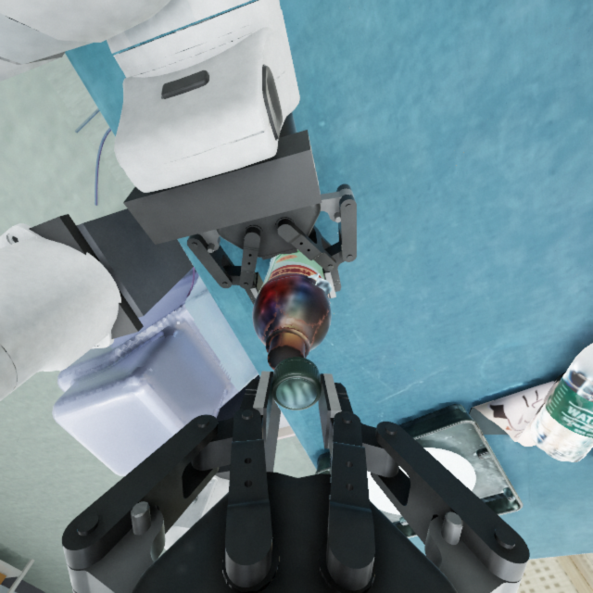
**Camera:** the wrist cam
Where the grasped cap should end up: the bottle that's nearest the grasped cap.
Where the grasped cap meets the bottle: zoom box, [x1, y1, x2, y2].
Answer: [260, 320, 360, 420]
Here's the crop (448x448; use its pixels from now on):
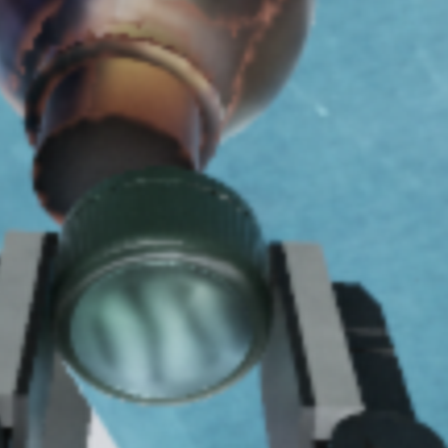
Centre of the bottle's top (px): [114, 180]
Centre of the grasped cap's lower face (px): [161, 247]
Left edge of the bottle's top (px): [30, 171]
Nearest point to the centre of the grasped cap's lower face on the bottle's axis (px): [103, 257]
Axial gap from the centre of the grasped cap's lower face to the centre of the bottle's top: 16.4 mm
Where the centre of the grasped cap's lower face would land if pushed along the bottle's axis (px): [167, 171]
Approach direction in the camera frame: [0.06, -0.46, 0.89]
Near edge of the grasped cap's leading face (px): [171, 164]
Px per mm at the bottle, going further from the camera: 5.2
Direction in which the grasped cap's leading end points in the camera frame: [0.00, -0.45, 0.89]
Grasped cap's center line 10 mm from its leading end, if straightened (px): [157, 300]
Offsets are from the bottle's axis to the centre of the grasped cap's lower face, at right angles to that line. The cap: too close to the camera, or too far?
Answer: Too close
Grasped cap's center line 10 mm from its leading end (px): [161, 299]
